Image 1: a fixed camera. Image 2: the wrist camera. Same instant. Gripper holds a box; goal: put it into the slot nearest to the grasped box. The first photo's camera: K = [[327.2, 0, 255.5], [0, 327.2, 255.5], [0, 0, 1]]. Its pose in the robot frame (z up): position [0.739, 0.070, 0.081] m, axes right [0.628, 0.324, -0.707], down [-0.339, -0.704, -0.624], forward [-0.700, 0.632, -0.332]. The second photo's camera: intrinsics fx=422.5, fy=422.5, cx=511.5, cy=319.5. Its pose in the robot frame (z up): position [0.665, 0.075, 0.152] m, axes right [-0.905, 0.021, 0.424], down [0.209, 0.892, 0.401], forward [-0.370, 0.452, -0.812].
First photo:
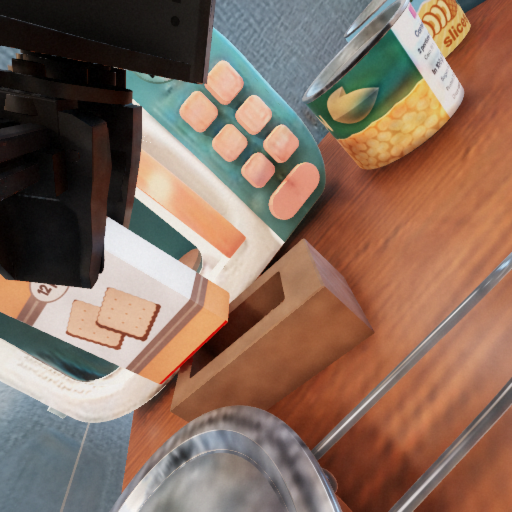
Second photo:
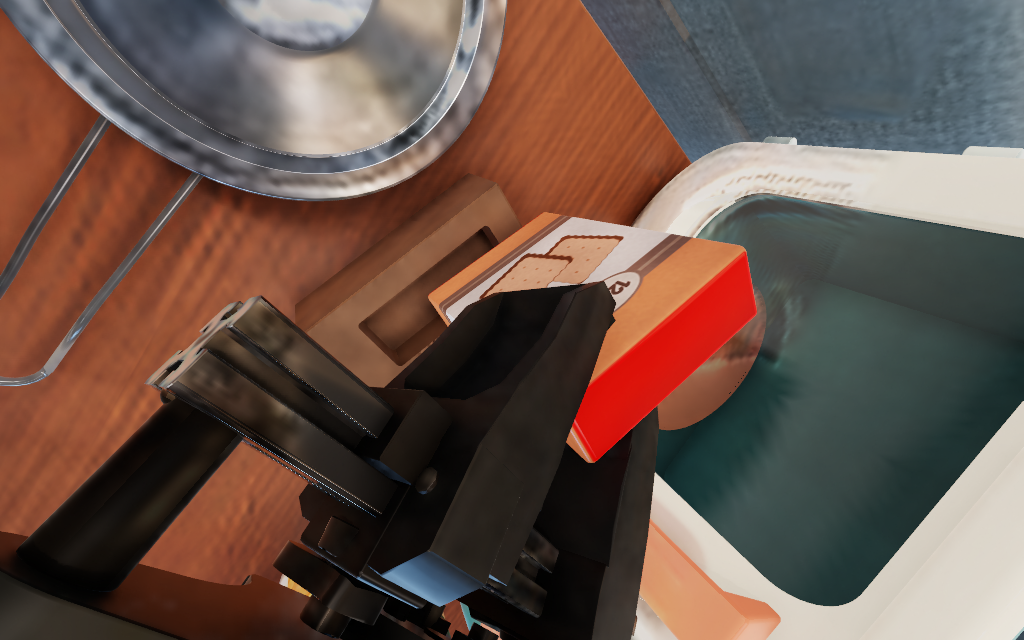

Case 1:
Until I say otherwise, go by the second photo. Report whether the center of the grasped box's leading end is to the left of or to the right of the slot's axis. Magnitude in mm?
right, 18.5 mm
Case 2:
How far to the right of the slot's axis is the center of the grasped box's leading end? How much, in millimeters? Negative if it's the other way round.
+18.5
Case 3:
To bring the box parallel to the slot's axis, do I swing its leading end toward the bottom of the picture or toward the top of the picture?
up
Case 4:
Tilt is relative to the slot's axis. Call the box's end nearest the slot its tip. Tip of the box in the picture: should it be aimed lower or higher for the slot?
higher
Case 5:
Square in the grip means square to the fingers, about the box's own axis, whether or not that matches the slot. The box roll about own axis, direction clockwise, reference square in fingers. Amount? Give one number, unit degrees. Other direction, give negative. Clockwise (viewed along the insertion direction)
+6
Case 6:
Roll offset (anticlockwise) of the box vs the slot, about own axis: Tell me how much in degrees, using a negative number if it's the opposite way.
-5
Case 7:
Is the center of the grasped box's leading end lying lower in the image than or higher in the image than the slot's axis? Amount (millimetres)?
higher, 7.1 mm
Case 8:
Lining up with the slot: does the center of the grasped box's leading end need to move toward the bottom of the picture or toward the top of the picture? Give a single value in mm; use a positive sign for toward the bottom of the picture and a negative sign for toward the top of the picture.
+7.1
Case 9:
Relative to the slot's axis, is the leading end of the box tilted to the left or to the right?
left
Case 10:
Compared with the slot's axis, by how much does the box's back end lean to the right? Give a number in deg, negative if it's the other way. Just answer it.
+3
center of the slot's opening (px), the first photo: (234, 324)
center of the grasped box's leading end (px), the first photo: (195, 340)
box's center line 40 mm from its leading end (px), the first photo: (107, 293)
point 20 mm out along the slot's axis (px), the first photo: (196, 294)
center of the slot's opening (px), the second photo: (442, 297)
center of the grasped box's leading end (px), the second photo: (498, 272)
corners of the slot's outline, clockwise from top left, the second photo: (356, 325), (486, 223), (518, 273), (399, 367)
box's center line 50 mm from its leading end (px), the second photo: (594, 318)
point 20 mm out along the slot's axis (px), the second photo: (462, 322)
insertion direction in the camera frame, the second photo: [-0.42, -0.40, 0.81]
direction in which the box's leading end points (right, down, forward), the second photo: [-0.46, -0.30, 0.83]
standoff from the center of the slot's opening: 4.2 mm
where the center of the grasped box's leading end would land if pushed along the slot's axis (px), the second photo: (493, 269)
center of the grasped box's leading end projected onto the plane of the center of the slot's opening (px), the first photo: (203, 345)
